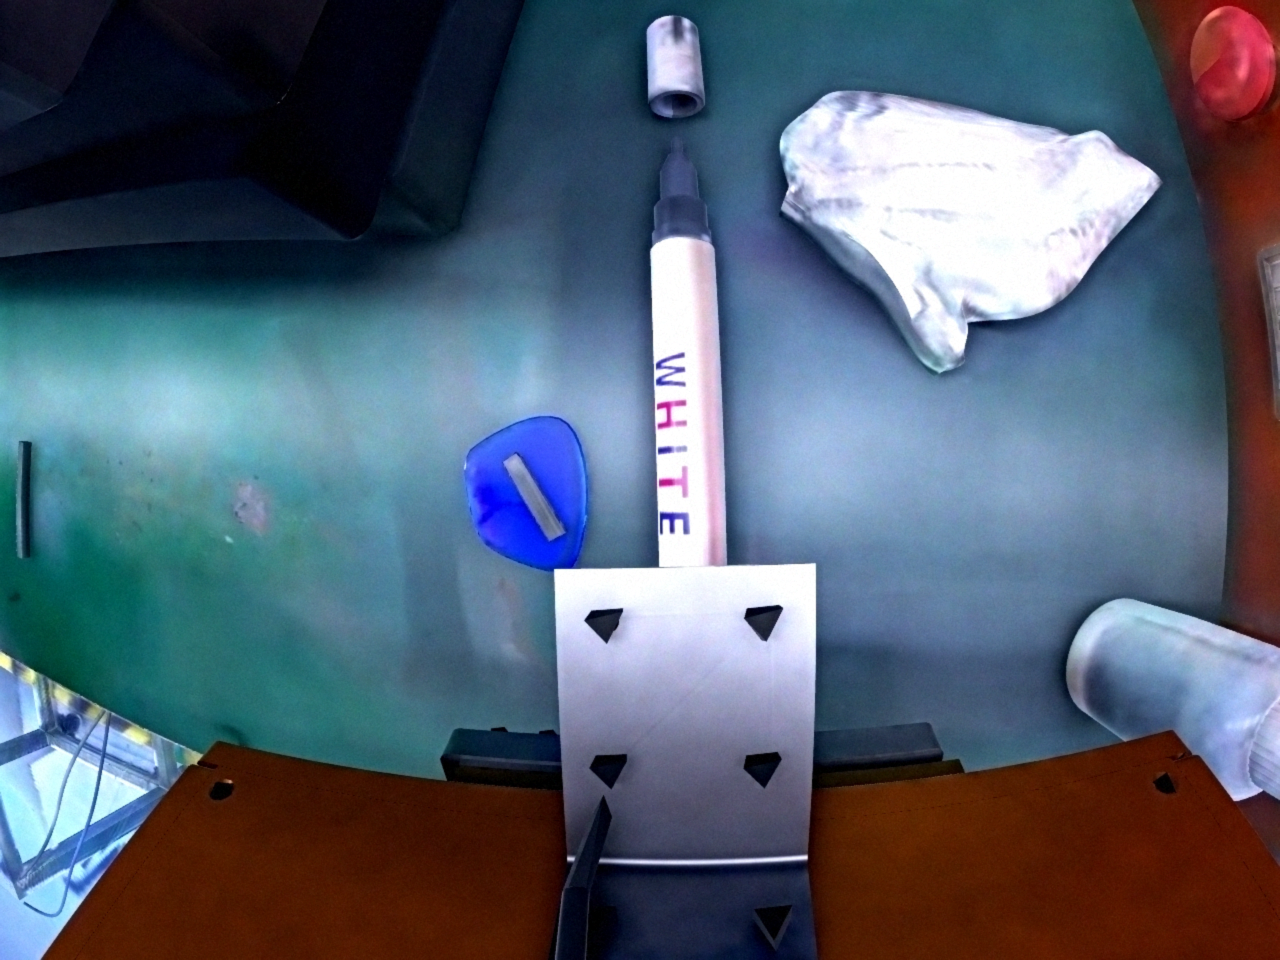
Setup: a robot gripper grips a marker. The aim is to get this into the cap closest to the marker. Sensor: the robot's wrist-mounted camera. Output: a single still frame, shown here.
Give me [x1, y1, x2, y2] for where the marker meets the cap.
[590, 60, 800, 270]
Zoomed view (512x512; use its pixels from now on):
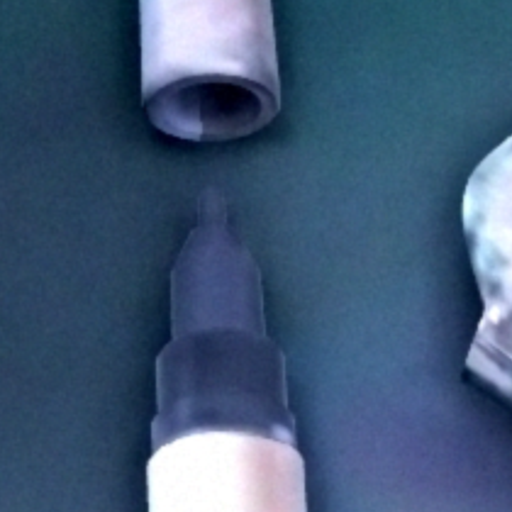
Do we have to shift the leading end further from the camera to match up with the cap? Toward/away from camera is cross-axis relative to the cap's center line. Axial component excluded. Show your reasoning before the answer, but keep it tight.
Leading end at (210, 186), cap at (211, 108)
Gap along the axis ≈ 9.5 mm
Pushed straight in, it lands at (206, 117)
Its miss has a component of 8.5 px further from the camera
Scale that way ≈ 4.54 px/mm
Offset = 8.5 / 4.54 = 1.9 mm
Final answer: No
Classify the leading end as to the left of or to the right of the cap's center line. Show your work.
Leading end at (210, 186), cap at (211, 108)
Gap along the axis ≈ 9.5 mm
Pushed straight in, it lands at (206, 117)
Its miss has a component of 5.7 px to the left
Scale that way ≈ 8.92 px/mm
Offset = 5.7 / 8.92 = 0.6 mm
Final answer: Left
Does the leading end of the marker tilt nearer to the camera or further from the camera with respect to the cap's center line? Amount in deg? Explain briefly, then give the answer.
If it were straight, the marker would be seen about 60° from end-on
It's seen about 57° from end-on
Its back end leans 60 - 57 = 3° nearer to the camera, so its leading end points further from the camera
Final answer: Further, 3°
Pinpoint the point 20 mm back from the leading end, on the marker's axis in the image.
(219, 340)
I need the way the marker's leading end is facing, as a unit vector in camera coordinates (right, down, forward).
[-0.03, -1.00, 0.03]
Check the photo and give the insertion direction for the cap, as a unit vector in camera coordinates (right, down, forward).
[-0.03, -1.00, -0.02]
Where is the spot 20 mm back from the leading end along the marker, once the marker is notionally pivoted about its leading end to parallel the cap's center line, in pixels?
(218, 344)
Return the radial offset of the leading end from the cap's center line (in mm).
2.0 mm
